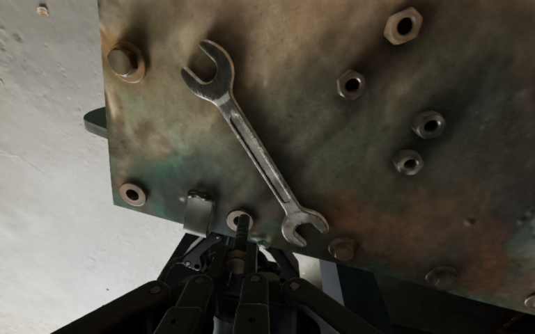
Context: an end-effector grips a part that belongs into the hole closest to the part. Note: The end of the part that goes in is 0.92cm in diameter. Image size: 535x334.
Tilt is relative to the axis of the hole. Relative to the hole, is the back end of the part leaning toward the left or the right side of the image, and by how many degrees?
Toward the right side, 5 degrees

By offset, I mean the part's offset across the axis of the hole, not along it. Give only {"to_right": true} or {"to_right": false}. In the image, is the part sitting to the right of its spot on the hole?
{"to_right": true}

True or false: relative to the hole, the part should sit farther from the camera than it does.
True
